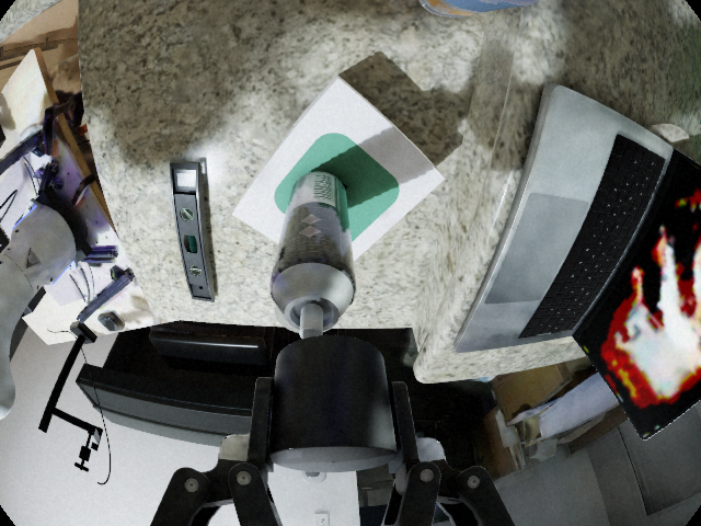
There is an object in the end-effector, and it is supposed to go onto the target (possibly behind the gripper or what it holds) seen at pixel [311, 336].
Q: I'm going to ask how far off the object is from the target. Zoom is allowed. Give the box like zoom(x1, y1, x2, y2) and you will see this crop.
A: zoom(240, 280, 400, 440)
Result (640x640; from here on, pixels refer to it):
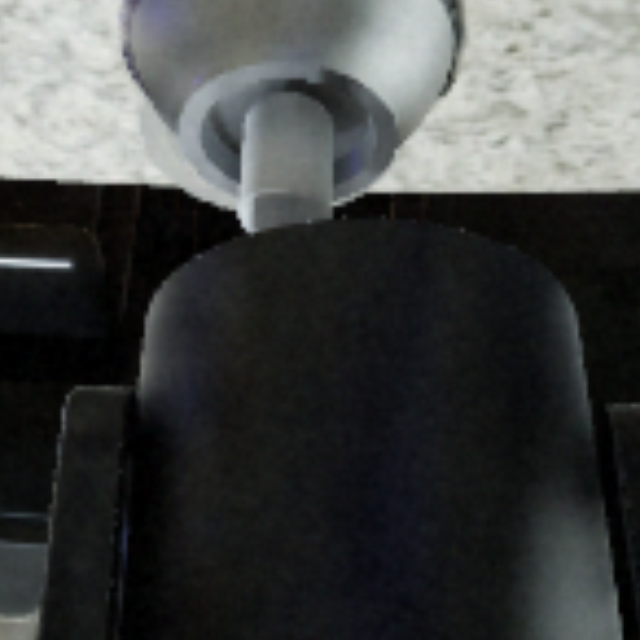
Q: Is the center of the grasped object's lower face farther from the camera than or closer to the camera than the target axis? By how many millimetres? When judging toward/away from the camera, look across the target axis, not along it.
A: 1.7 mm farther
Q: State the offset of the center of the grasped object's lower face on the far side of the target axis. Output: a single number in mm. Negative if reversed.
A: 1.7
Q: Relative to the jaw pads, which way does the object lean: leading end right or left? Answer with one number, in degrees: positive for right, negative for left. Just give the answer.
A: 0
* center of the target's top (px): [285, 222]
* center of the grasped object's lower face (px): [361, 344]
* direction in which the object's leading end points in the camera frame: [-0.06, -0.63, 0.78]
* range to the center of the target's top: 15.1 cm
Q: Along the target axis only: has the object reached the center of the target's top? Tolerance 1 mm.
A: no
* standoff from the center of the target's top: 17.0 mm
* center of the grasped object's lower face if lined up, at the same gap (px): [282, 336]
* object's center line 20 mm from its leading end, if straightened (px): [365, 495]
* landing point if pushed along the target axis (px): [358, 231]
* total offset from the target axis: 9.6 mm
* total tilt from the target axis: 0 deg
